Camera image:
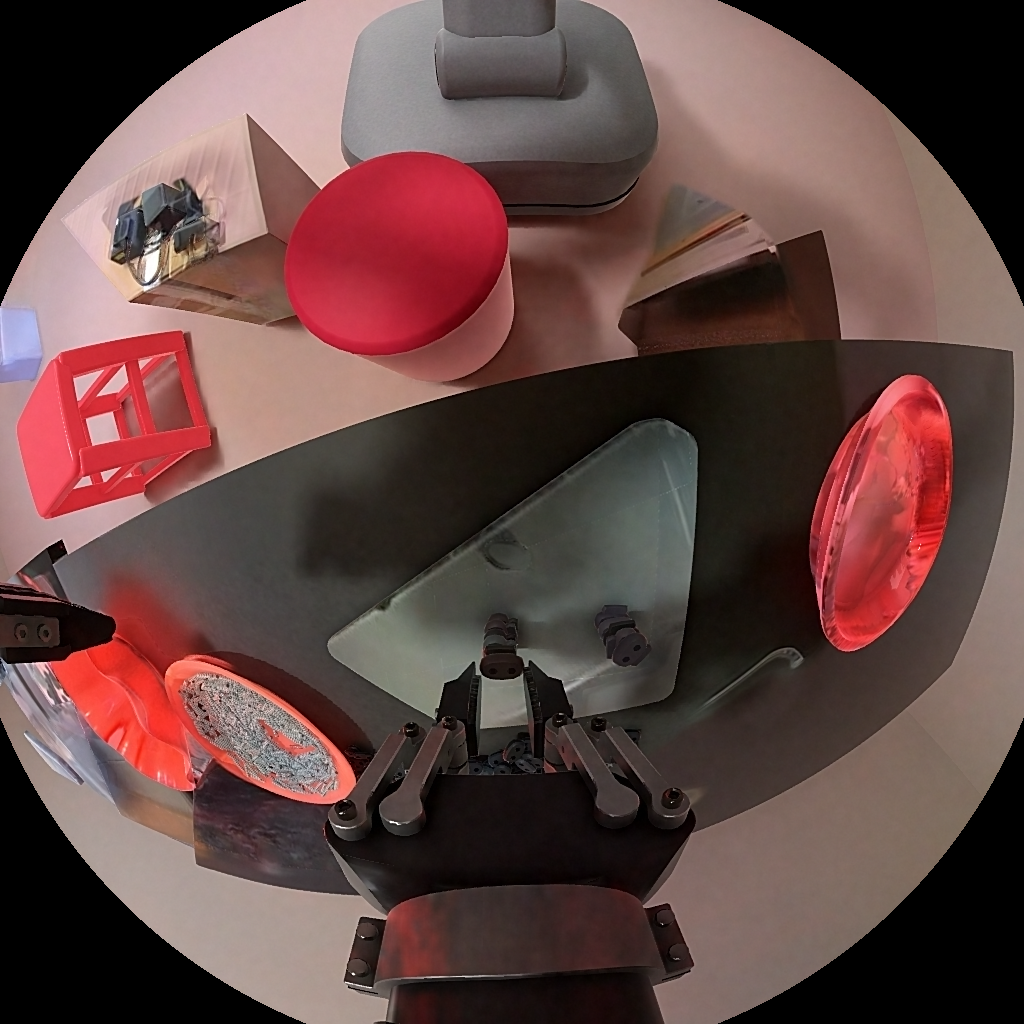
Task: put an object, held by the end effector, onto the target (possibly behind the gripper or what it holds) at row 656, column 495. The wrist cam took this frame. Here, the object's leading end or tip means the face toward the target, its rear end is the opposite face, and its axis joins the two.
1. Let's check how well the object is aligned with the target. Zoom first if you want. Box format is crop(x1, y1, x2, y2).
crop(470, 610, 570, 710)
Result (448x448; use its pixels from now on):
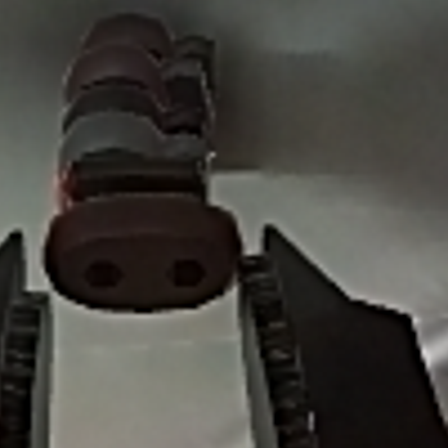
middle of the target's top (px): [113, 209]
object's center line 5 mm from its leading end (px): [144, 261]
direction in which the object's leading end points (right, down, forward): [-0.06, -0.31, 0.95]
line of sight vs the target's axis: 40°
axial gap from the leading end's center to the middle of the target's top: 9.4 mm
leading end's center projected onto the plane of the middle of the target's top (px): [140, 181]

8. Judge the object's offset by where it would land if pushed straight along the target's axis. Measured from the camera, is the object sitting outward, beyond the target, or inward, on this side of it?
Inward

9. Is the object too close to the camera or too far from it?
Too close

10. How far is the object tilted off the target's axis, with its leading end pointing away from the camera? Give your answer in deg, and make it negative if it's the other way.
1
